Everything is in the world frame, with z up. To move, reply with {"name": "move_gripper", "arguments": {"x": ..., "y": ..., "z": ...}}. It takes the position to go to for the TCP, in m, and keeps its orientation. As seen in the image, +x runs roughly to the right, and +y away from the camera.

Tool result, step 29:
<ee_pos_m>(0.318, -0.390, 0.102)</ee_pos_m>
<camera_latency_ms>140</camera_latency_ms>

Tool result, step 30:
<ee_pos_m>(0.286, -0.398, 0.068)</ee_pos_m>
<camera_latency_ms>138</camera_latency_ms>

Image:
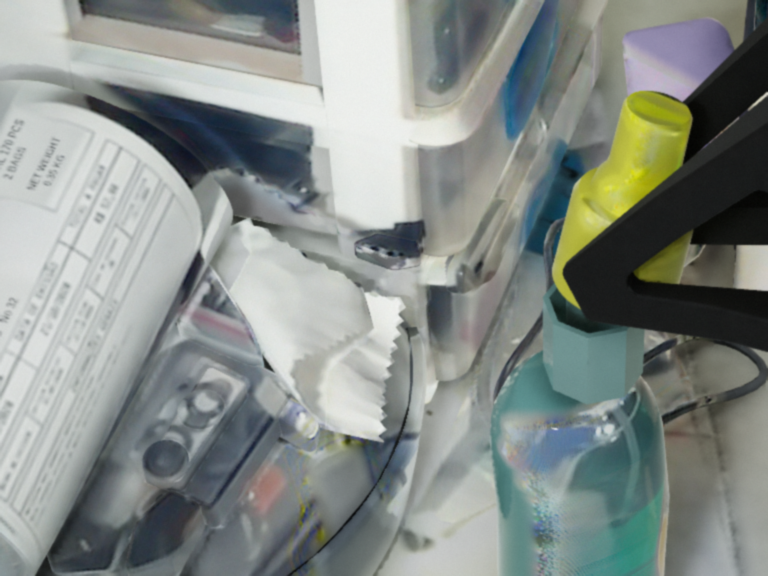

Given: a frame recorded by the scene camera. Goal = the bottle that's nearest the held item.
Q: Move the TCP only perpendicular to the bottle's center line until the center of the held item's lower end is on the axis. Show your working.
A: Now at (0.286, -0.398, 0.068)
Move by (-0.004, -0.002, 0.000)
x: 0.286 - 0.004 = 0.282
y: -0.398 - 0.002 = -0.400
z: 0.068 + 0.000 = 0.068
Answer: {"name": "move_gripper", "arguments": {"x": 0.282, "y": -0.400, "z": 0.068}}
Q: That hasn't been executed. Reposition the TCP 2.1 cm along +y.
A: {"name": "move_gripper", "arguments": {"x": 0.286, "y": -0.377, "z": 0.068}}
